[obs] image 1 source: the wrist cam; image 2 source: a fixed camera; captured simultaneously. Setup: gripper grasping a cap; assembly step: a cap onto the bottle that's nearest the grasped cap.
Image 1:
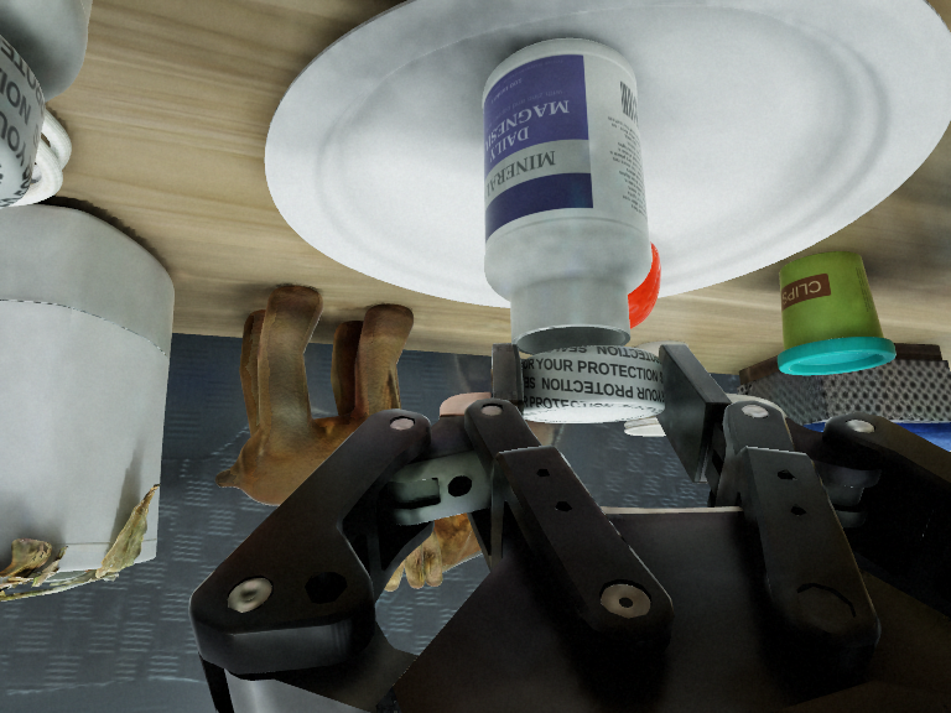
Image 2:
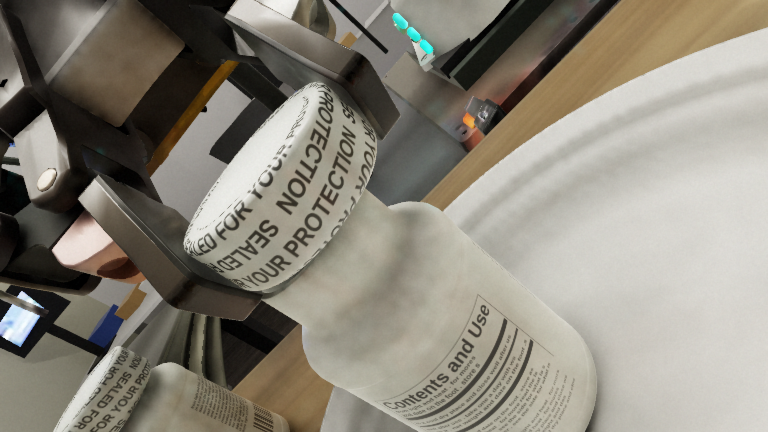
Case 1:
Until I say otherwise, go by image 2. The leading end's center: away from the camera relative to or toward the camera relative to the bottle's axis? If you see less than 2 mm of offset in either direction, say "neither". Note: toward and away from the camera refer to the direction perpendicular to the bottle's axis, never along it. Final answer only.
Toward
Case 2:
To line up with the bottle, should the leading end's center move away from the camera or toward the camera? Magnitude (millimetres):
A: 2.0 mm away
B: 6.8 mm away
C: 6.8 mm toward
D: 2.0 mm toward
B
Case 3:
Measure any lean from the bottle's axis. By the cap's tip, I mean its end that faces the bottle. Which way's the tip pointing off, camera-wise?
Away from the camera.
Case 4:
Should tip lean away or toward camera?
toward
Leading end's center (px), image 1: (587, 361)
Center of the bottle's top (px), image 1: (570, 342)
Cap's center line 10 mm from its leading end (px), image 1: (589, 396)
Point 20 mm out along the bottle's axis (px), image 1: (573, 415)
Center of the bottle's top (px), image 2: (301, 233)
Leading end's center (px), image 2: (311, 208)
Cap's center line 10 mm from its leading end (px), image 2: (271, 177)
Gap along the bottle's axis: 3.5 mm
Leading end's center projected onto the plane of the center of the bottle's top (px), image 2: (325, 218)
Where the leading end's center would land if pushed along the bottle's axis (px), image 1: (586, 349)
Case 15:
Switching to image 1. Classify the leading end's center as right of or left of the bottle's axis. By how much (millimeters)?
4.3 mm right
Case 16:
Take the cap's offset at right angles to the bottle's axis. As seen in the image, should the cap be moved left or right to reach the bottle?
Left
